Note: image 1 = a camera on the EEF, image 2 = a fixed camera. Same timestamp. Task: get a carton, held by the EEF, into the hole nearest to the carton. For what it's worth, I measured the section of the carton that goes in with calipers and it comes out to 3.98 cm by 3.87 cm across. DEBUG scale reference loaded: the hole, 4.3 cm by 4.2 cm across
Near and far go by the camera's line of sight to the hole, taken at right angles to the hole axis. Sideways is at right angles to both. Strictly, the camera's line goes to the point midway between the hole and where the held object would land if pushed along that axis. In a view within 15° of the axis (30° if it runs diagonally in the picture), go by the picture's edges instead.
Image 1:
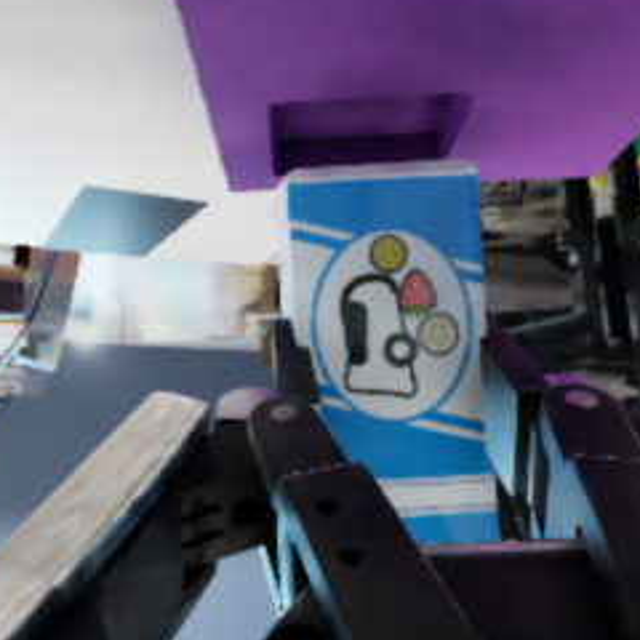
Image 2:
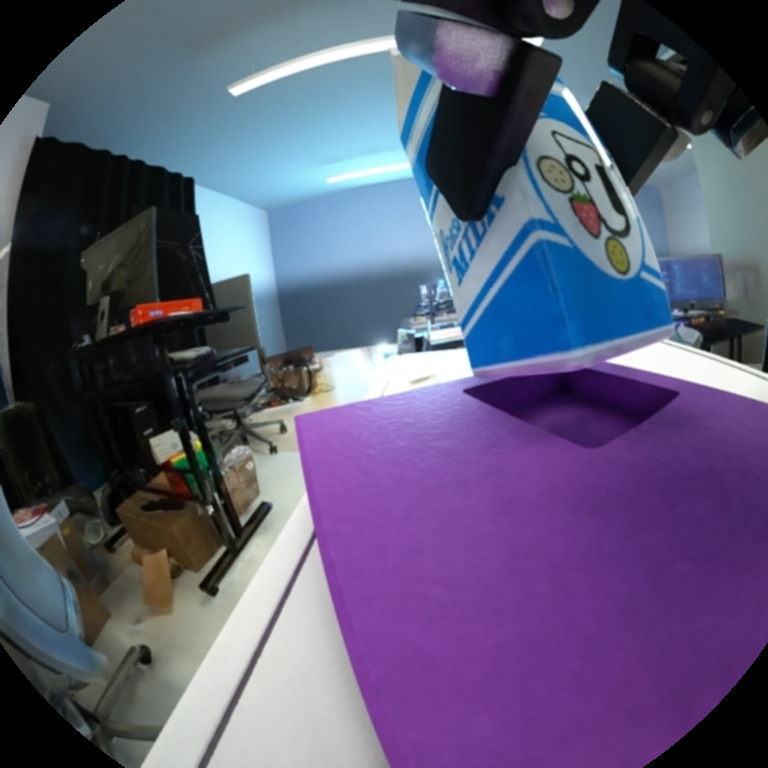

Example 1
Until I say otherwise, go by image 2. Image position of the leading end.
[574, 359]
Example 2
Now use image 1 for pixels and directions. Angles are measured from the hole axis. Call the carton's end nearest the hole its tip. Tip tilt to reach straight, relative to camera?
15° away from the camera.
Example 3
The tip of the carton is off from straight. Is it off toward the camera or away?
toward
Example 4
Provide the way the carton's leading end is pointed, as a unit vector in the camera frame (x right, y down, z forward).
[-0.06, -1.00, -0.01]
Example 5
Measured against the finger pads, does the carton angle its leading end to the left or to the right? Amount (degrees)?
left, 1 degree
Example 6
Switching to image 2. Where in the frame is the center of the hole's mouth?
[573, 391]
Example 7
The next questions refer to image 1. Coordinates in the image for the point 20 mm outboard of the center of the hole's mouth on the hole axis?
[368, 225]
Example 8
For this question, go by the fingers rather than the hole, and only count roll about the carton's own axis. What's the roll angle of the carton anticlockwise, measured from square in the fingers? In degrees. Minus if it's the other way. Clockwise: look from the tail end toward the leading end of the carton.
-1
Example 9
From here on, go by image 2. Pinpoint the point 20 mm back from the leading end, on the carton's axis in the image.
[552, 276]
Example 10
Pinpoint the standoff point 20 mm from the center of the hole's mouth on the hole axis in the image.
[573, 306]
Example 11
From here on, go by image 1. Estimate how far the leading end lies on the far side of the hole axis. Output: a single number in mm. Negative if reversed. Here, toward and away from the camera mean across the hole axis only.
0
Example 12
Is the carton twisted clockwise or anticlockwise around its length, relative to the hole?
clockwise
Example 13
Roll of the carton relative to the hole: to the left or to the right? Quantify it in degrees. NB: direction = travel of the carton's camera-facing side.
right, 5 degrees
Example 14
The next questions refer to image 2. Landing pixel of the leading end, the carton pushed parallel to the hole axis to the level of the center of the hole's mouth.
[573, 391]
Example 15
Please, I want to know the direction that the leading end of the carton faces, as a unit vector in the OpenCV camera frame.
[0.23, 0.97, 0.02]
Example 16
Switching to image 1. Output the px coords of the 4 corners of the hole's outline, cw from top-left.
[265, 102], [479, 90], [441, 170], [273, 178]
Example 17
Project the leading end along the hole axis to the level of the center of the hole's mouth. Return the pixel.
[362, 140]
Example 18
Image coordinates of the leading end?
[364, 173]
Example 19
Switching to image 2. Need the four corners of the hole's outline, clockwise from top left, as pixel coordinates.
[456, 390], [563, 362], [683, 392], [592, 453]
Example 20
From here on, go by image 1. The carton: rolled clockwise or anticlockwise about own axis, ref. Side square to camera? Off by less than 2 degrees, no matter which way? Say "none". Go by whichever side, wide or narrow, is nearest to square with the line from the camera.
clockwise
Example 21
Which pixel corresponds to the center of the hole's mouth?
[363, 140]
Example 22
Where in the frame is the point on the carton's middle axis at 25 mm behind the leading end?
[371, 285]
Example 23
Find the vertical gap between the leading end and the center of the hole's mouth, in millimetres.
8 mm
